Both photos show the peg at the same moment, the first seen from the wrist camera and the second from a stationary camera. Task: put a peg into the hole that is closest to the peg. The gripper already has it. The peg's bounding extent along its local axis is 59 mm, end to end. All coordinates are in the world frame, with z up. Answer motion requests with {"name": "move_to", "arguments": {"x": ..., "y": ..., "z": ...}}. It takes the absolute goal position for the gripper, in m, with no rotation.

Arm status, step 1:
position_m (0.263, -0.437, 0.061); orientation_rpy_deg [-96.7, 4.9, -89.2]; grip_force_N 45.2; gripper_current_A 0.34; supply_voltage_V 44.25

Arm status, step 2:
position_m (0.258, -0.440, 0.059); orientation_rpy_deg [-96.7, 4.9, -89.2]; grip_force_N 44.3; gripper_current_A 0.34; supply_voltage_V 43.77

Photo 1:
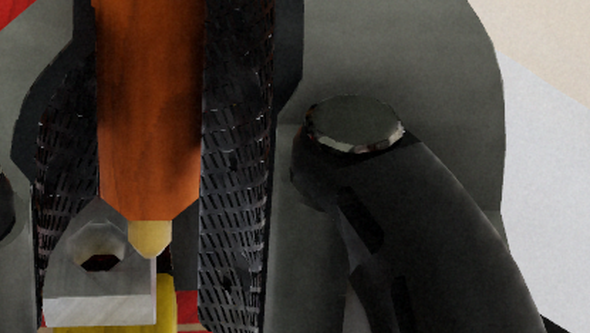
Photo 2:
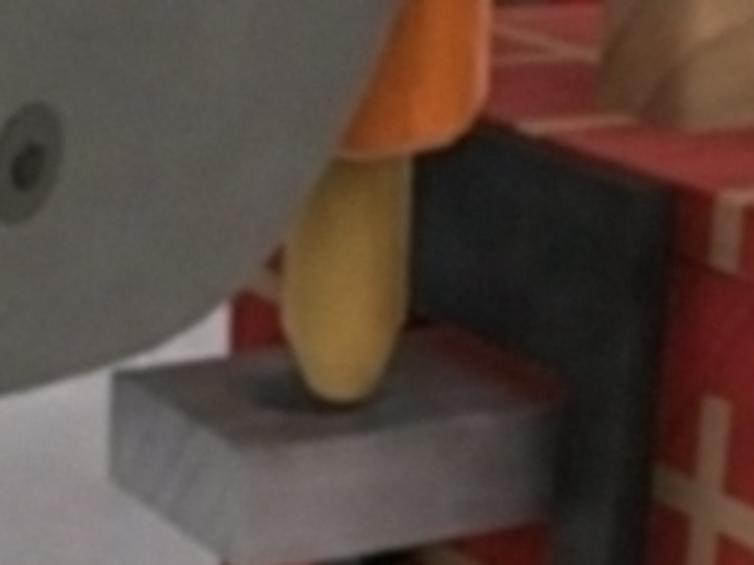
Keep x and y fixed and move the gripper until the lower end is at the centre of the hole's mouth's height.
{"name": "move_to", "arguments": {"x": 0.258, "y": -0.440, "z": 0.056}}
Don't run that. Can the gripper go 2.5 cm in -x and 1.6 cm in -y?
{"name": "move_to", "arguments": {"x": 0.233, "y": -0.456, "z": 0.059}}
